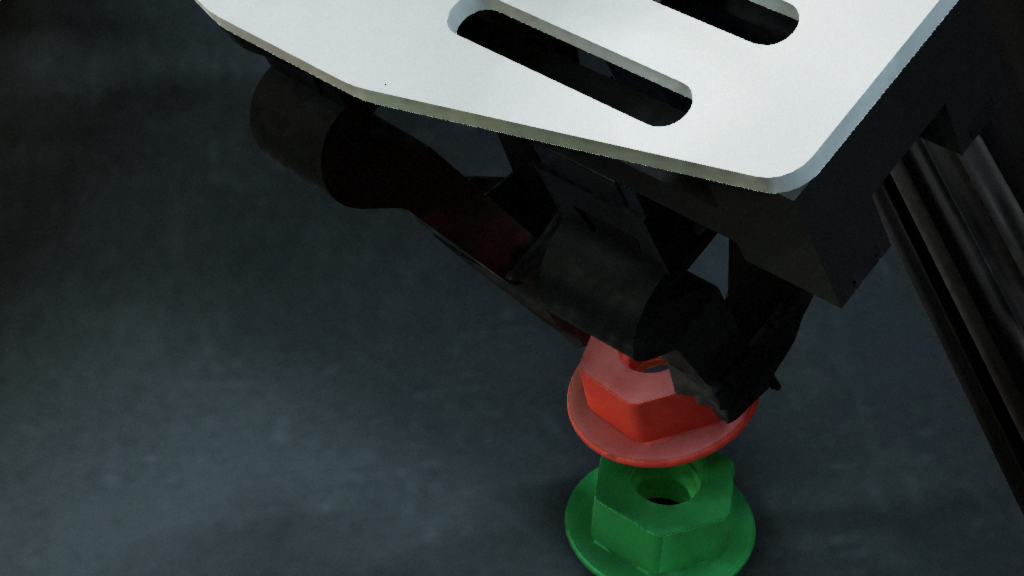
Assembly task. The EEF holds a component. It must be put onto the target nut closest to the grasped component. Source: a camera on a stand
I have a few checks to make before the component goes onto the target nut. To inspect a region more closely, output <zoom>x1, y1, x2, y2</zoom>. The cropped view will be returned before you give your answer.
<zoom>530, 196, 910, 576</zoom>
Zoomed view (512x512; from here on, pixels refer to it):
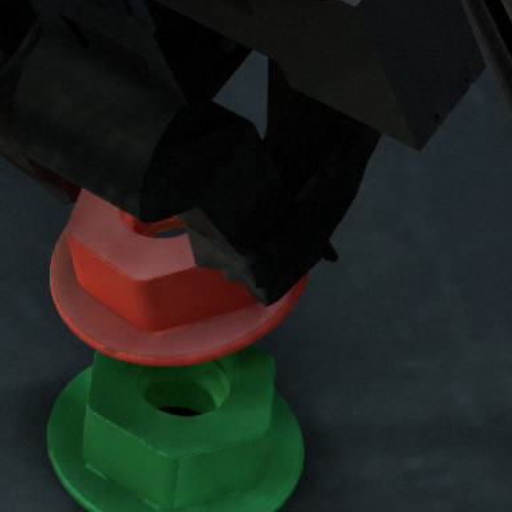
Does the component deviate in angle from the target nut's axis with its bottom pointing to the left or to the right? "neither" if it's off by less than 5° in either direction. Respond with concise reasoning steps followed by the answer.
Bottom at (180, 268)
10 mm back along its center line: (169, 216)
If it were straight, that would be at (187, 212)
The difference has a component of 16.8 px to the left
At about 7.8 px/mm, that's 16.8 / 7.8 = 2.2 mm
Its upper end leans asin(2.2 / 10) = 13° that way, so its bottom points to the right
Answer: Right
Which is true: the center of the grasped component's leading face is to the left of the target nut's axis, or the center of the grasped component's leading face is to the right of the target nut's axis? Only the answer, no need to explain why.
Left
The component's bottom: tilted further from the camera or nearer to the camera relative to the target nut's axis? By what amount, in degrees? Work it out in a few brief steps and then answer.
Bottom at (180, 268)
10 mm back along its center line: (169, 216)
If it were straight, that would be at (187, 212)
The difference has a component of 4.8 px nearer to the camera
At about 5.27 px/mm, that's 4.8 / 5.27 = 0.9 mm
Its upper end leans asin(0.9 / 10) = 5° that way, so its bottom points further from the camera
Answer: Further, 5°
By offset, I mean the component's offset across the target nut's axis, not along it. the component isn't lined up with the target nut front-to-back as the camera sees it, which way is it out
back, away from the camera
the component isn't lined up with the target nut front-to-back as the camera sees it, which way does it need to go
forward, toward the camera
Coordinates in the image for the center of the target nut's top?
(183, 380)
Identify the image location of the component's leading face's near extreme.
(170, 370)
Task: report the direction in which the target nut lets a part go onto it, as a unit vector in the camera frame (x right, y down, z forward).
[-0.04, 0.75, 0.66]
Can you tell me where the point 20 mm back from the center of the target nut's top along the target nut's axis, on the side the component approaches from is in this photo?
(197, 271)
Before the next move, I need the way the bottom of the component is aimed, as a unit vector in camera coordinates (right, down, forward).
[0.19, 0.70, 0.69]
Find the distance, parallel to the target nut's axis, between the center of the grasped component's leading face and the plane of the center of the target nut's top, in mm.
10.7 mm
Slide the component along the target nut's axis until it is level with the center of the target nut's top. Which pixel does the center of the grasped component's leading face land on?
(173, 325)
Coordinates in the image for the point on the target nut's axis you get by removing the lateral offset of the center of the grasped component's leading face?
(190, 323)
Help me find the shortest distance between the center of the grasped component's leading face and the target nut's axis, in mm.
10.1 mm
